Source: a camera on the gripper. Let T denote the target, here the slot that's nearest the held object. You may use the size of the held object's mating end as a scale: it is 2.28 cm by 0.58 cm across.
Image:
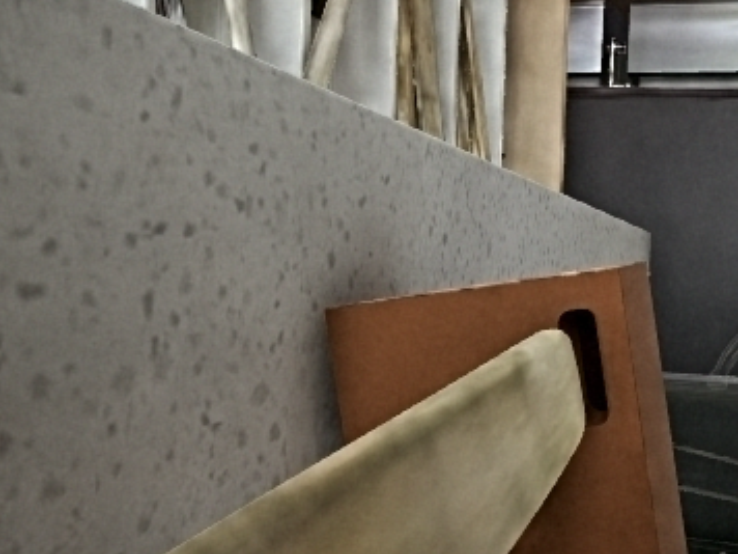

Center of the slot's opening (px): (583, 368)
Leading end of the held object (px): (567, 378)
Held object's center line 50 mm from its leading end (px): (484, 459)
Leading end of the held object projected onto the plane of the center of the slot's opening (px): (585, 365)

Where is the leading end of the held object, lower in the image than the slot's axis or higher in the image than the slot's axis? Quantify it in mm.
Higher, 0.6 mm

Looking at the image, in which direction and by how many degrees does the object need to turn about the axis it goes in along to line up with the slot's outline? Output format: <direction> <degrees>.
clockwise 2

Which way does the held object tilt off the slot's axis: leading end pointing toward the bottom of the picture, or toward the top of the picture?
Up

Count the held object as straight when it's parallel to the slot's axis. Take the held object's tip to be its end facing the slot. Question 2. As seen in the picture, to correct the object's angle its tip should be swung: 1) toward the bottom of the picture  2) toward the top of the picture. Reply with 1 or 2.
1

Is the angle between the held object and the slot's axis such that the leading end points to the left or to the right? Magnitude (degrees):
Left, 1°
